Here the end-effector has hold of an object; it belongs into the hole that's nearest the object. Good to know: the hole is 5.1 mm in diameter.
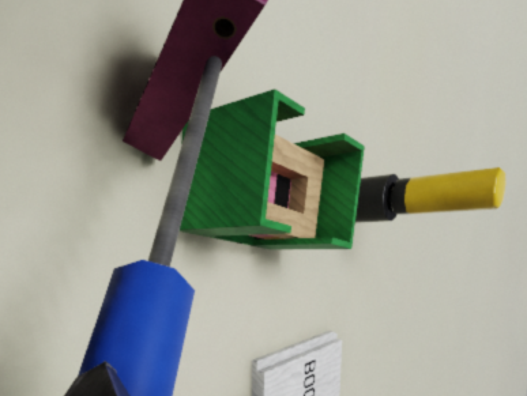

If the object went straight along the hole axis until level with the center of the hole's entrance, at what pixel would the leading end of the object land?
[216, 56]
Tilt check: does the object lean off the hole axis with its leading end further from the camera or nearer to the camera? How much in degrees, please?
Further, 20°
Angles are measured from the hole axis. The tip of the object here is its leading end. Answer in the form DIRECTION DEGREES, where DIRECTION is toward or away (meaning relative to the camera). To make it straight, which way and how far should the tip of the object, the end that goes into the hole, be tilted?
toward 20
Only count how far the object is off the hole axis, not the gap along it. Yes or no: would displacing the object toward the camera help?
Yes
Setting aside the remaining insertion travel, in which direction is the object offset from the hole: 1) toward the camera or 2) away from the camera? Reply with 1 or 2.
2
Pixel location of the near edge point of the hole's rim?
[227, 19]
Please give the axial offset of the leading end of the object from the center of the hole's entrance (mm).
2 mm
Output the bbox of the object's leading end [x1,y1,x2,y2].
[207, 53, 222, 68]
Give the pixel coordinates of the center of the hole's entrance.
[224, 28]
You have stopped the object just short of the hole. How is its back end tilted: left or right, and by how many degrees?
Right, 4°
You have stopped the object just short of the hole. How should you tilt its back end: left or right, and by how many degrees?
Left, 4°
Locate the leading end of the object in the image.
[214, 61]
